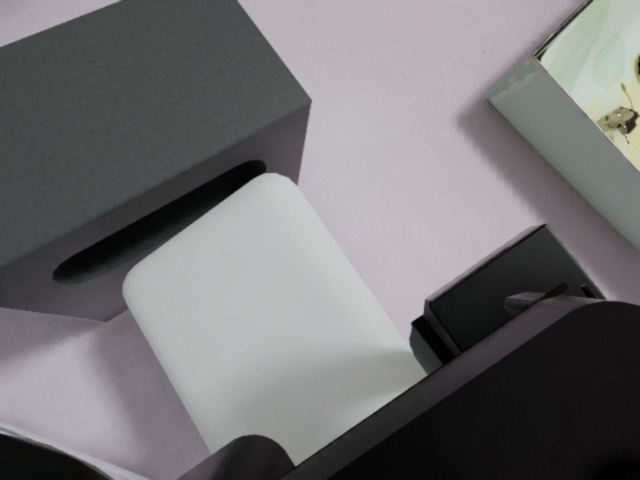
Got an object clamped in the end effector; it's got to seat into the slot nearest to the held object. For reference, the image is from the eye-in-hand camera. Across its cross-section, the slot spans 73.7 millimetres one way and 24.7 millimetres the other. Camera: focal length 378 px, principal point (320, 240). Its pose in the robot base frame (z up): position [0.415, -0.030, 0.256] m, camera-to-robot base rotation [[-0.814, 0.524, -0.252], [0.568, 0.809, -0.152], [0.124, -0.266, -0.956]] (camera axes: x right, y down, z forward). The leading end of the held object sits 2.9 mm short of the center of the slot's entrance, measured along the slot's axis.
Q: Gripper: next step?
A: Roll the object 18.6° clockwise, as seen from its tail end. Shift the object 7 mm to the left and 6 mm nearer to the camera. Then guide it straight in.
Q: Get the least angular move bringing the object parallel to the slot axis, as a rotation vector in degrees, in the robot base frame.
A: [-1, 0, 1]
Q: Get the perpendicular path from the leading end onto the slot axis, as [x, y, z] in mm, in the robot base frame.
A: [7.2, 0.0, 5.9]
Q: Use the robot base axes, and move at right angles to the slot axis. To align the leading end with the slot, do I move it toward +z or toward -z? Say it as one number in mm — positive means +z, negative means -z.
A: 6
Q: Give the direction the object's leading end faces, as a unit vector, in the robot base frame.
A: [-0.01, -1.00, -0.01]
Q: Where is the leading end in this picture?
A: (198, 222)
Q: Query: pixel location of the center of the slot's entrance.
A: (170, 221)
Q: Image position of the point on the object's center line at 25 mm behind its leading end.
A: (236, 282)
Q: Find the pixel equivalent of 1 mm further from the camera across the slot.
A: 1.2
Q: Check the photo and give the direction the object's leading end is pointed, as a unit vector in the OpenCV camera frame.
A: [-0.56, -0.81, 0.17]
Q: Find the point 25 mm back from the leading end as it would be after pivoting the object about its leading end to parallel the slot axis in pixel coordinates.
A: (237, 282)
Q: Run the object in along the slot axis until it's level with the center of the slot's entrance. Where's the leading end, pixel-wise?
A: (194, 215)
